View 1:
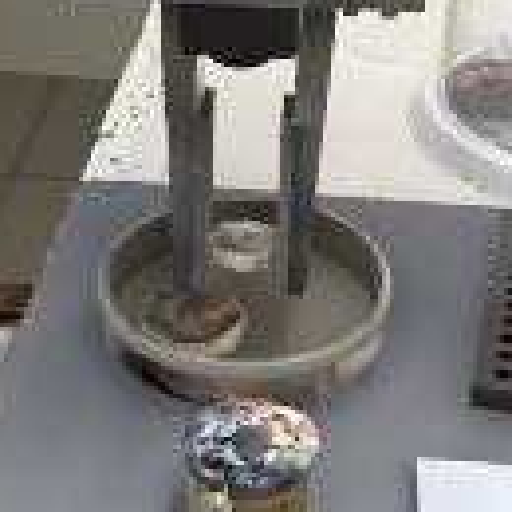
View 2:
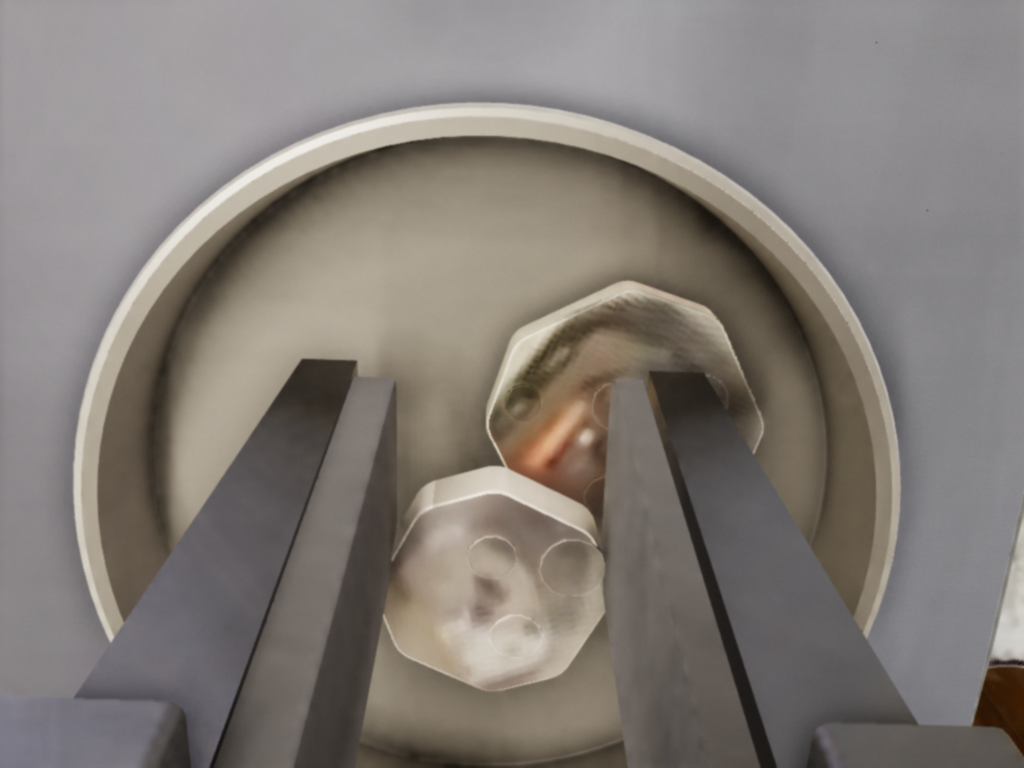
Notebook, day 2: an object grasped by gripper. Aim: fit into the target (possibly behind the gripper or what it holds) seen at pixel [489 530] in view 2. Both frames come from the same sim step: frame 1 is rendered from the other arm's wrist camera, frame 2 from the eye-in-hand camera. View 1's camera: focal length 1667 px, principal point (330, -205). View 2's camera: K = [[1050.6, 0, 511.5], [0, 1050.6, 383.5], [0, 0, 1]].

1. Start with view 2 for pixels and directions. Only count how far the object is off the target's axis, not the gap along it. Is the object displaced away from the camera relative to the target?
Yes

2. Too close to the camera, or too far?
Too far.

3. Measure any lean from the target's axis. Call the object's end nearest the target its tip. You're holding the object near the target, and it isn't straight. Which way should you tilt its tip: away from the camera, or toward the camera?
away

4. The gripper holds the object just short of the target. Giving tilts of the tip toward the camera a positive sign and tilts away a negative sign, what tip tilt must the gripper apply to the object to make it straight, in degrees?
-6°

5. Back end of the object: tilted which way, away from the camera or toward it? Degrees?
Away from the camera, 6°
